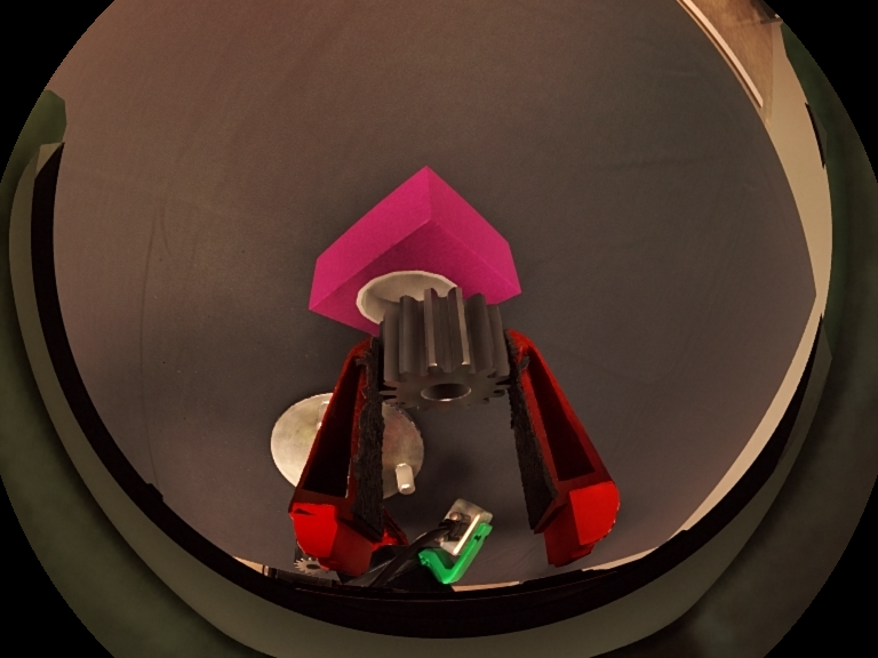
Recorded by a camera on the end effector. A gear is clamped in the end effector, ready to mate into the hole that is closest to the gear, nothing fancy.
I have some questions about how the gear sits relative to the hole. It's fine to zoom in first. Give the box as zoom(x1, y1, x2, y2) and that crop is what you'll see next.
zoom(300, 40, 680, 420)
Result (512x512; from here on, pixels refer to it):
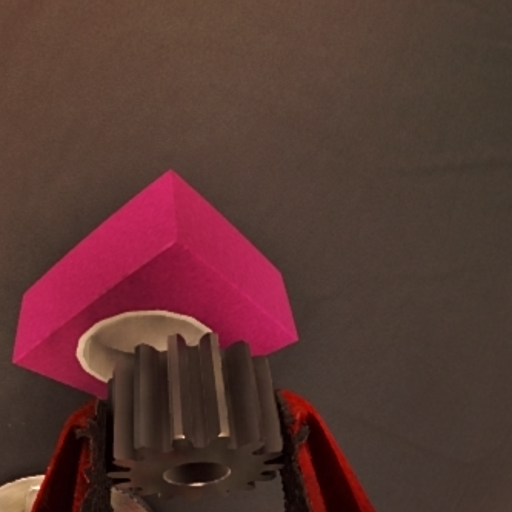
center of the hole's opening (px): (147, 354)
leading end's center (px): (189, 382)
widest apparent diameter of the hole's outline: 130 px
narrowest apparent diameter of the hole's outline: 70 px
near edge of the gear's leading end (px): (191, 330)
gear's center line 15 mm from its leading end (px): (193, 434)
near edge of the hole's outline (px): (142, 314)
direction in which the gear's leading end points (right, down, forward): [-0.06, -0.85, 0.53]
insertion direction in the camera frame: [-0.08, -0.88, 0.47]
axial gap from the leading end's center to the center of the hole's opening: 28.4 mm
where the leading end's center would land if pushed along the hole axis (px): (182, 298)
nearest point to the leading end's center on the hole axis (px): (150, 429)

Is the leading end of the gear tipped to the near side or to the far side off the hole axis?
far side

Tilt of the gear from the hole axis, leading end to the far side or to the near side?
far side

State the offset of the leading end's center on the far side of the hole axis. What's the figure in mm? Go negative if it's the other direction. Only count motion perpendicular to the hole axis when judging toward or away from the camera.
-29.5

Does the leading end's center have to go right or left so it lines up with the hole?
left

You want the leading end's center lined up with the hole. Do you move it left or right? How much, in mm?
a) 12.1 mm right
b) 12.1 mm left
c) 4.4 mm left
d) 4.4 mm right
b
